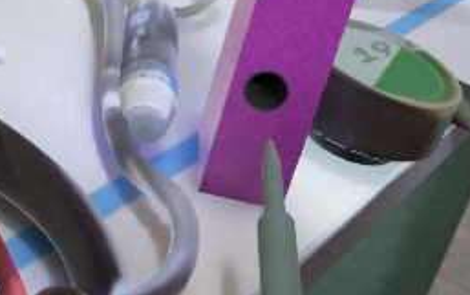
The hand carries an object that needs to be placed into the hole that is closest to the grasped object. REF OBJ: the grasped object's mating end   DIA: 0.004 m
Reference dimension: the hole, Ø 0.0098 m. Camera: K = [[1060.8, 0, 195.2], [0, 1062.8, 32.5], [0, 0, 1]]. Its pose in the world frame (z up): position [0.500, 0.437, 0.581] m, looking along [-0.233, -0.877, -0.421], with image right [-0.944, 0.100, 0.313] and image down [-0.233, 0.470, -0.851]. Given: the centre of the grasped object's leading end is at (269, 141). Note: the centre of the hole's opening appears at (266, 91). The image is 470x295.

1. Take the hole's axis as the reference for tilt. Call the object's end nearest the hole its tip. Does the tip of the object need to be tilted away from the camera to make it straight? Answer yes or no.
yes
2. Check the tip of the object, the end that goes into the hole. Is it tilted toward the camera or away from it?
Toward the camera
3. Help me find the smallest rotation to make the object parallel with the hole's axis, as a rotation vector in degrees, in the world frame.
[4, 0, -1]
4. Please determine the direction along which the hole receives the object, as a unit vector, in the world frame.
[-0.12, -0.99, 0.00]
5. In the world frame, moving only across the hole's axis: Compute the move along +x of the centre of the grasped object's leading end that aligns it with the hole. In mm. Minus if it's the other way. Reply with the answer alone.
0
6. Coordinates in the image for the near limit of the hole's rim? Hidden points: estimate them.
(264, 72)
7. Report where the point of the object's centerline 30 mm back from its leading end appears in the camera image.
(276, 234)
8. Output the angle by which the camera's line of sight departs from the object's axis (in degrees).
36 deg
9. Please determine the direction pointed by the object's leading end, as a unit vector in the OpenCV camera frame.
[0.02, -0.50, 0.87]
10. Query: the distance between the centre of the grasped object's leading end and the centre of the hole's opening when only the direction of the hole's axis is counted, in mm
22 mm
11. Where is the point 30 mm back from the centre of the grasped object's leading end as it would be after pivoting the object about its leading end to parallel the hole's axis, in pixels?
(277, 225)
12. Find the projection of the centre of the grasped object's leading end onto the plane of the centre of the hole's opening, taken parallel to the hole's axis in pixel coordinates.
(265, 91)
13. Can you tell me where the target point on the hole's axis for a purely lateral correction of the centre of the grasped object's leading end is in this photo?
(270, 141)
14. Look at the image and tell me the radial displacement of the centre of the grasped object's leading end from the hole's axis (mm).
0 mm
